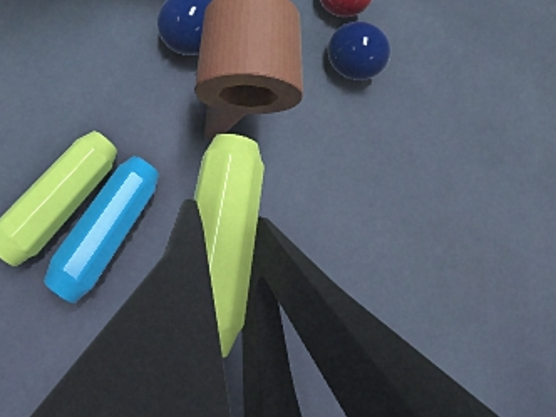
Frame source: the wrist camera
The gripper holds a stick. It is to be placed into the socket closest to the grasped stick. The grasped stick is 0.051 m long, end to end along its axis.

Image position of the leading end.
[236, 140]
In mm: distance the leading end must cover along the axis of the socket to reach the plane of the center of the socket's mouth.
16 mm
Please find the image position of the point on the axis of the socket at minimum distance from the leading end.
[246, 143]
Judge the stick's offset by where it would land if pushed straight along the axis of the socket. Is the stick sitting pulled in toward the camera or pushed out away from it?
Pulled in toward the camera, 3 mm.
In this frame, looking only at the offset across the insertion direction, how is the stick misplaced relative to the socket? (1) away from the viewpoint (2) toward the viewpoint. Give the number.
2
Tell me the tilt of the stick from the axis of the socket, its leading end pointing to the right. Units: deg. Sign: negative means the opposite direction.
+6.6
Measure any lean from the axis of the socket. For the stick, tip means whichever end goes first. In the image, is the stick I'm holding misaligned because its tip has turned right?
Yes
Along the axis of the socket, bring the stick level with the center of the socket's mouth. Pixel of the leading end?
[239, 93]
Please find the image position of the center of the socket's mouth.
[248, 96]
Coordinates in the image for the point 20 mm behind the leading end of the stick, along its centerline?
[224, 208]
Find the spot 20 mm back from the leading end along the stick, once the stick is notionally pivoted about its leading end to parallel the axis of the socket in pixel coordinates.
[232, 210]
